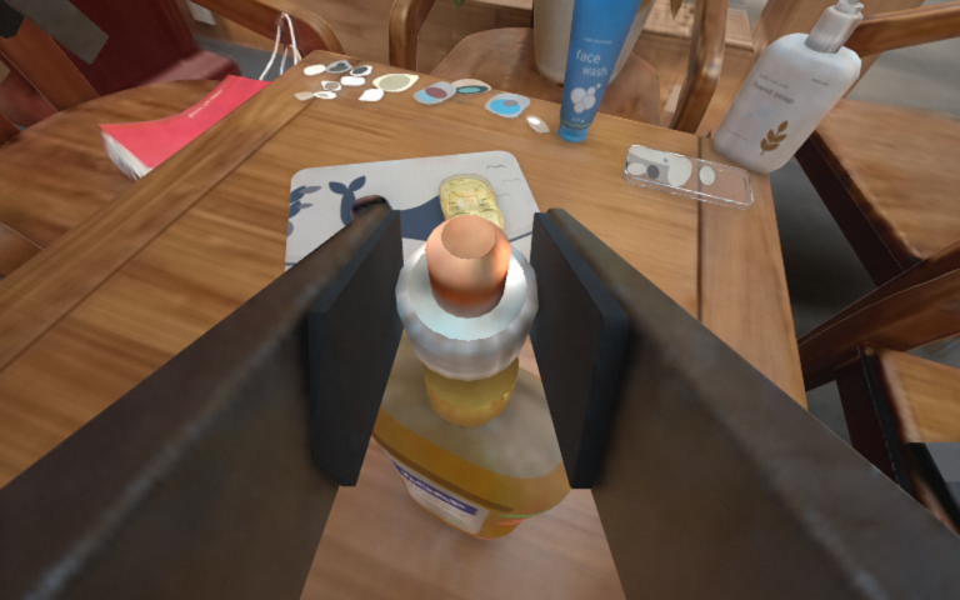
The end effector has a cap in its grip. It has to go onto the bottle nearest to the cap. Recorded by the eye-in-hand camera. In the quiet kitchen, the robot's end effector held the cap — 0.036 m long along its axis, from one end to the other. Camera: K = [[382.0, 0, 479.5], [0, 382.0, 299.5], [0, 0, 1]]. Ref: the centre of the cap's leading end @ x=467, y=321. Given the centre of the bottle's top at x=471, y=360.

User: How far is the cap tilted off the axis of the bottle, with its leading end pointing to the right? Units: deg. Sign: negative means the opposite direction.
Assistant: 1
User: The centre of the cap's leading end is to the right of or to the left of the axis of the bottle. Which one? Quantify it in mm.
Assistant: 1.4 mm left
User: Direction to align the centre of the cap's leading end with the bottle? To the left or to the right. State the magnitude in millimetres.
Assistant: 1.4 mm right
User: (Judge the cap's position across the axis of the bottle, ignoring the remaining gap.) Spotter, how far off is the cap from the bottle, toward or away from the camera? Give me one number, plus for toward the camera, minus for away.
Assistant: -7.6 mm
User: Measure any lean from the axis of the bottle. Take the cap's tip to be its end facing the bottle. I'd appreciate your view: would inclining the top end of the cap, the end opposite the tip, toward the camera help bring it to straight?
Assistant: No
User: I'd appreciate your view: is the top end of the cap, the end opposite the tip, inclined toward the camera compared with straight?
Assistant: Yes
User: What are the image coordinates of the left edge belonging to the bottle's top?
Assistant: x=422, y=358
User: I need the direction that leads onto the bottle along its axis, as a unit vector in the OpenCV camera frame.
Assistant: [-0.05, 0.57, 0.82]
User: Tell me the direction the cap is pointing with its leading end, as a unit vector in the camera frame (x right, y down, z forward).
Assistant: [-0.03, 0.45, 0.89]
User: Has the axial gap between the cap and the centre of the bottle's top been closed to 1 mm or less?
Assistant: no
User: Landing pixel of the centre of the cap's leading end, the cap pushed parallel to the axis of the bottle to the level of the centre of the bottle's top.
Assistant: x=467, y=334
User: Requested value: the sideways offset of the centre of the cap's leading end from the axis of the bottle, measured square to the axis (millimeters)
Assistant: 7.7
